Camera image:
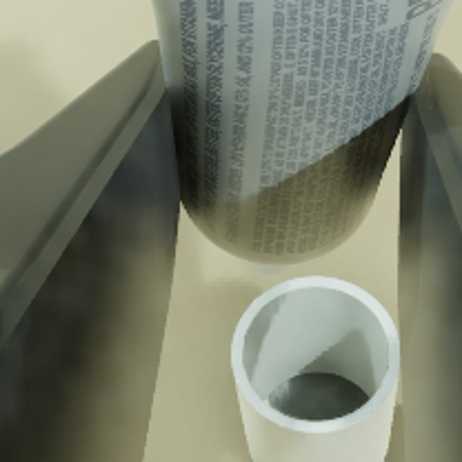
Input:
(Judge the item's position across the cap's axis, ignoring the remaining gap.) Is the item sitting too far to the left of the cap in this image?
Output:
Yes

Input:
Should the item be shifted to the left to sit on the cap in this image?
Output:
No

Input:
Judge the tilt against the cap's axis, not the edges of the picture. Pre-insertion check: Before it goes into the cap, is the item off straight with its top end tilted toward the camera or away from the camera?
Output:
Its top end is tilted 8° toward the camera.

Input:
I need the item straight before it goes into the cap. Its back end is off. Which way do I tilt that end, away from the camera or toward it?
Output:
Away from the camera.

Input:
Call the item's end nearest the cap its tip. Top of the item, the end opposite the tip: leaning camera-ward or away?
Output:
Camera-ward

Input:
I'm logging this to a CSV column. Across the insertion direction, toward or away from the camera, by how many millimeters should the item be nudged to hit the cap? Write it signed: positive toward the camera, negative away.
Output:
3.8

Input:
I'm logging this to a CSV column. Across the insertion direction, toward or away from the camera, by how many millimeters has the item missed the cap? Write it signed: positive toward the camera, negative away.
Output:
-3.8

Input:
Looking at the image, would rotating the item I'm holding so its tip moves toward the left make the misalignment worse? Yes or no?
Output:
Yes

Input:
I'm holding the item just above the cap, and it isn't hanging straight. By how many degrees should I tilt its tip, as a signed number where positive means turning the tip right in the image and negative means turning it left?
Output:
4°

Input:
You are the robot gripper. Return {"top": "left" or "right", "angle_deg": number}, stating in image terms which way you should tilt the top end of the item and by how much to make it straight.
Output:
{"top": "left", "angle_deg": 4}
